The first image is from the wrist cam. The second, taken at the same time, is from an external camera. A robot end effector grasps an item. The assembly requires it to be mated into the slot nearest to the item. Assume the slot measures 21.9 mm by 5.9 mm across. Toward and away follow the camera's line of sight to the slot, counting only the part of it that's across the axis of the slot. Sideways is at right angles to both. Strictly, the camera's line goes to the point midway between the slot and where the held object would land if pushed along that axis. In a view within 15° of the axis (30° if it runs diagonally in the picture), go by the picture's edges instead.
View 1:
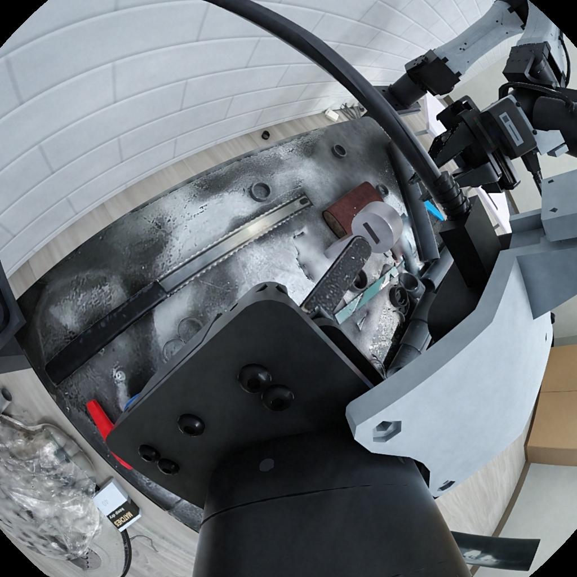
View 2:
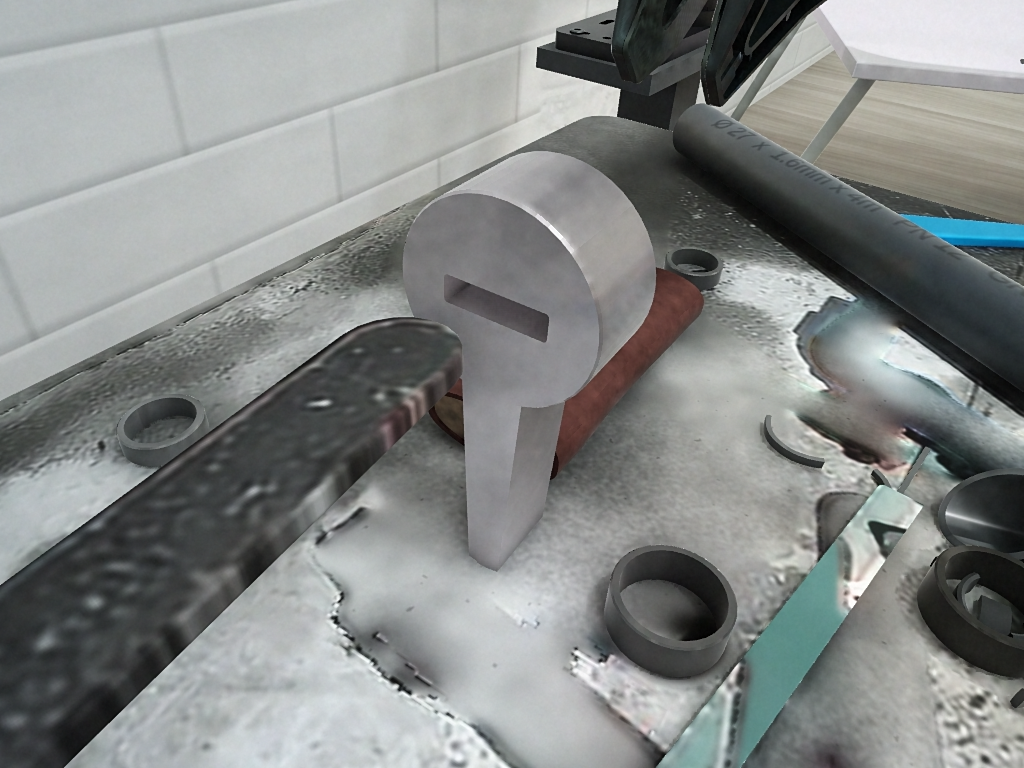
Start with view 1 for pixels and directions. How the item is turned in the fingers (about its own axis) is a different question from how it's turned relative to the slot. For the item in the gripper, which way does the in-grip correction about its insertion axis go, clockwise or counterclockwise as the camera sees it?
clockwise

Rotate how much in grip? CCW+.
-7°

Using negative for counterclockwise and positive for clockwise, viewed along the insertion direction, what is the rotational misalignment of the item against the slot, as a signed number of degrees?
-6°

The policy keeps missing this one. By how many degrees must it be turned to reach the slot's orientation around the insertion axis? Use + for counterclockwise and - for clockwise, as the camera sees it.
-6°

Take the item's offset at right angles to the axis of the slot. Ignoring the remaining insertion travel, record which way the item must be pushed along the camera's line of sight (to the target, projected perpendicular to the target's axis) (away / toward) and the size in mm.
Away, 4.1 mm

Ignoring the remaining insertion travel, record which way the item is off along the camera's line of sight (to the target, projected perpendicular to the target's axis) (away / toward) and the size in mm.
Toward, 4.1 mm

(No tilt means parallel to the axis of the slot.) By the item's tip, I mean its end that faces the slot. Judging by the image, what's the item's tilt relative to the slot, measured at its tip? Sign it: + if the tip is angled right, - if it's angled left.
-5°

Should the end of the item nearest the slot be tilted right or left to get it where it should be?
right

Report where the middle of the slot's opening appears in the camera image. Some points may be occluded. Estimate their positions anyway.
[371, 233]

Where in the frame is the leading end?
[365, 240]

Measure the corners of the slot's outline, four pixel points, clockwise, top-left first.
[362, 224], [366, 221], [381, 242], [376, 244]

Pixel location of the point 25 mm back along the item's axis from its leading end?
[352, 259]

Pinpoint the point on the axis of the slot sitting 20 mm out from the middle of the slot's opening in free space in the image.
[360, 245]

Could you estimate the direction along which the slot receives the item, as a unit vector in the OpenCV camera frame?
[0.64, -0.62, 0.44]

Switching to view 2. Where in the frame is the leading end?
[433, 329]

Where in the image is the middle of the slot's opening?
[494, 307]

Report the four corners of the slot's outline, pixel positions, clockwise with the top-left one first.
[443, 273], [549, 315], [546, 343], [443, 300]

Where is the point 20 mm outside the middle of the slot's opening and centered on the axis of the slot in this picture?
[422, 363]

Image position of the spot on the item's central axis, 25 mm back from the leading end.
[329, 415]

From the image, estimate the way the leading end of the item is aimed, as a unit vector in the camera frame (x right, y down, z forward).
[0.47, -0.51, 0.72]

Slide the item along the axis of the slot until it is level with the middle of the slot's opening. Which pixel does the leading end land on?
[490, 286]

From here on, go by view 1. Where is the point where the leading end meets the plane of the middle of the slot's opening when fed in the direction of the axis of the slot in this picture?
[374, 230]
